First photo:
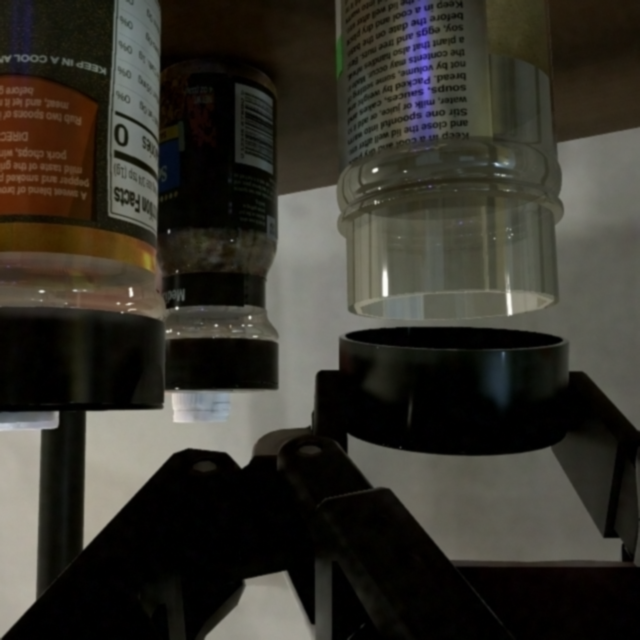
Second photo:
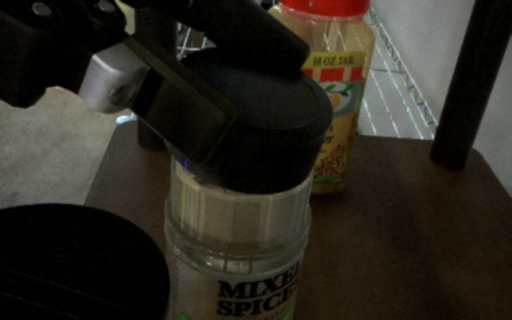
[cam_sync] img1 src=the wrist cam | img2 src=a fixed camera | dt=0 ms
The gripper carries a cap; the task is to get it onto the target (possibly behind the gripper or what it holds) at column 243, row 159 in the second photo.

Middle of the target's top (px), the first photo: (450, 307)
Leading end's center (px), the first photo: (450, 336)
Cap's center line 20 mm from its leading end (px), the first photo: (449, 417)
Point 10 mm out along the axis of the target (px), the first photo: (452, 348)
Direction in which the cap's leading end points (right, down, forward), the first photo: [0.00, -1.00, -0.08]
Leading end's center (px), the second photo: (239, 141)
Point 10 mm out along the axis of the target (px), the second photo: (245, 135)
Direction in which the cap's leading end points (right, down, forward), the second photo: [-0.27, 0.76, 0.60]
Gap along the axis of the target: 7.3 mm
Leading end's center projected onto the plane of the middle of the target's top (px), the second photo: (237, 158)
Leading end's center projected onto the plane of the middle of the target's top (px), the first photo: (449, 306)
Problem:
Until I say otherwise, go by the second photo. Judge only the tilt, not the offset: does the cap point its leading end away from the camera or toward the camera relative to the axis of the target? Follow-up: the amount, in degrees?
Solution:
Away, 6 degrees
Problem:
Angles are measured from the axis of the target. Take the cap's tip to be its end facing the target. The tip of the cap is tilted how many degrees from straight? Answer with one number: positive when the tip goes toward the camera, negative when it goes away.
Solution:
-6°
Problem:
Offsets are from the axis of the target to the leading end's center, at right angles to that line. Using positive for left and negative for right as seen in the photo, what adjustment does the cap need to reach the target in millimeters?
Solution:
-1.9 mm
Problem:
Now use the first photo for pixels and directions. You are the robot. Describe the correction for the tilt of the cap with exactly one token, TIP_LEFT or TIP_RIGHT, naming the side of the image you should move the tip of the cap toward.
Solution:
TIP_LEFT
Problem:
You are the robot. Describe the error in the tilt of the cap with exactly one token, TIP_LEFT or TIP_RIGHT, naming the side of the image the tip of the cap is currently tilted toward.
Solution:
TIP_RIGHT
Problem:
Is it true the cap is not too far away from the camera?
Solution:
Yes
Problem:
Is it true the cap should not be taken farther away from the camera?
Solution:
No
